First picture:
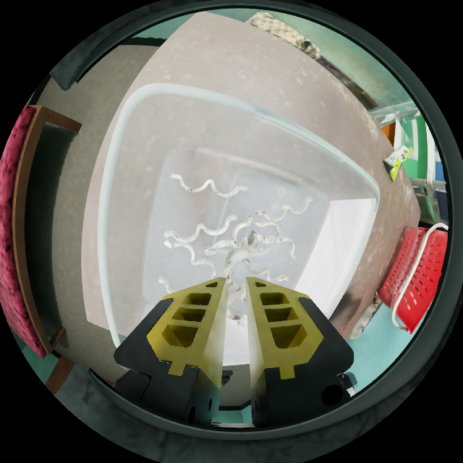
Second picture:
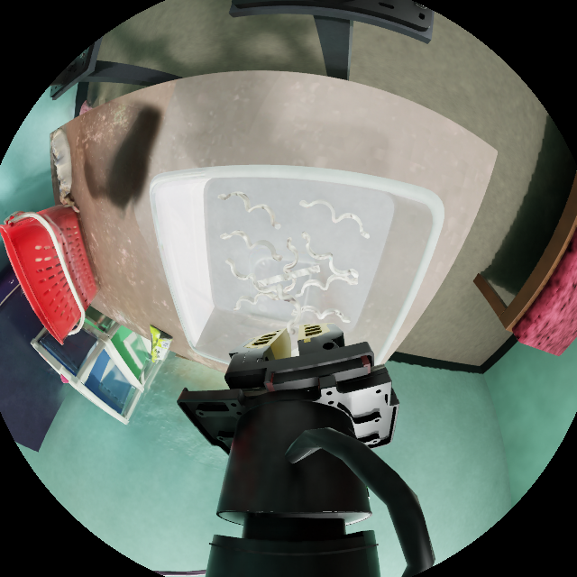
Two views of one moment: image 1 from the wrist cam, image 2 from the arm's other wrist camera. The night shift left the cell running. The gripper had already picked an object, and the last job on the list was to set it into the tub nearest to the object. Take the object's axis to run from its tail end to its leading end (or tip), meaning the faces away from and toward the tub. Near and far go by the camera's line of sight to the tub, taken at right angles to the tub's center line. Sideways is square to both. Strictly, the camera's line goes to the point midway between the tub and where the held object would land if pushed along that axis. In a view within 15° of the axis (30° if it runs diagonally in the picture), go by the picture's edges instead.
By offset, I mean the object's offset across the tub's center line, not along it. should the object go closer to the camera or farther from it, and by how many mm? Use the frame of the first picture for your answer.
farther from the camera, 19.9 mm
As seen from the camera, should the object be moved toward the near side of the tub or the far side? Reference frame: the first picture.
far
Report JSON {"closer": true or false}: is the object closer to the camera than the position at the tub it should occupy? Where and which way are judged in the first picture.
{"closer": true}
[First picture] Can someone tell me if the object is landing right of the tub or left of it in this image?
It's landing left of it.
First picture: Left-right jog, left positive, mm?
-15.7 mm
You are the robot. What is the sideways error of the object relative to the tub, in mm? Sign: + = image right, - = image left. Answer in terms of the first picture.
-15.7 mm
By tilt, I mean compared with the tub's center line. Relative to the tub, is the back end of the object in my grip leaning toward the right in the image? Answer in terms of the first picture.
No
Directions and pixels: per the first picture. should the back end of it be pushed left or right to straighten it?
right
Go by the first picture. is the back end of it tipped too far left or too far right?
left
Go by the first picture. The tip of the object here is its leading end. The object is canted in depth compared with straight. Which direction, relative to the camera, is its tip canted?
Toward the camera
